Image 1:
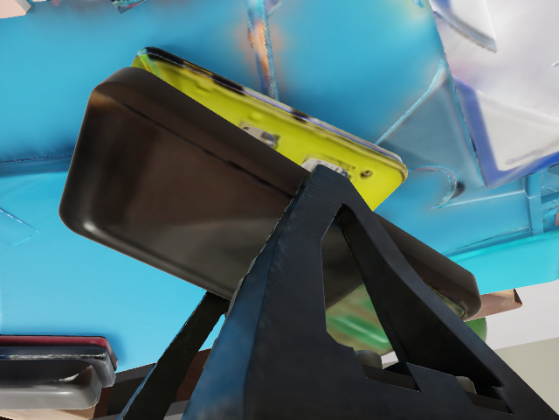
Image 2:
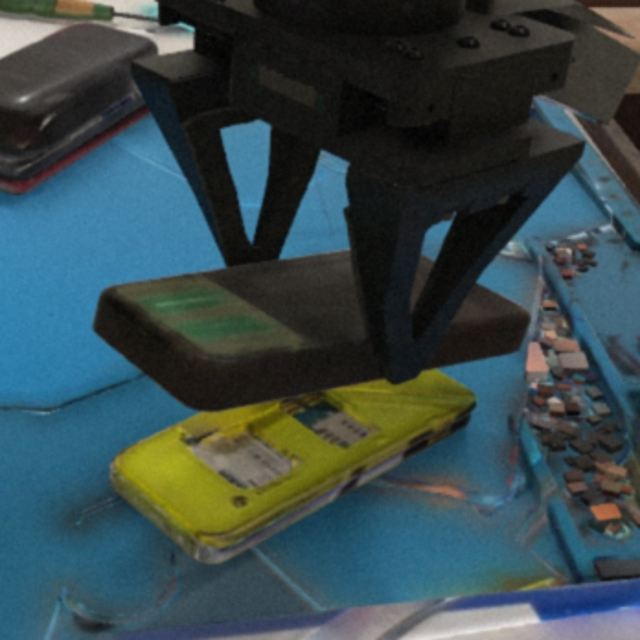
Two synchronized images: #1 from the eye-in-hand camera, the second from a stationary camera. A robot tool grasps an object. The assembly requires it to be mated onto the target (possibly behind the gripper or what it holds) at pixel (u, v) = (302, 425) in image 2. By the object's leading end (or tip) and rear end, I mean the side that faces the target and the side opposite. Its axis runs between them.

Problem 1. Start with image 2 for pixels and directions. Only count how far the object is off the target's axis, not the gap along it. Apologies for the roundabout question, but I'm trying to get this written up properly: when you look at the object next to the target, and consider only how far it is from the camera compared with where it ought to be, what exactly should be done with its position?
Move it farther from the camera
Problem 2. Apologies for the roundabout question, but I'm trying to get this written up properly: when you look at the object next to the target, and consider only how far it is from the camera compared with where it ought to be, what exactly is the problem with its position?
It's too close to the camera
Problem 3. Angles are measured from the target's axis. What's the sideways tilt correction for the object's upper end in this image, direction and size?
Left, 7°
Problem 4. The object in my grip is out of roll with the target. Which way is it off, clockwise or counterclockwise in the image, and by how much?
Clockwise, by 4°.
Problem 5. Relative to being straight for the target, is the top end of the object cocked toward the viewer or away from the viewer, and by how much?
Away from the viewer, 10°
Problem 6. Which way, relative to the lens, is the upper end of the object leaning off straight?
Away from the lens
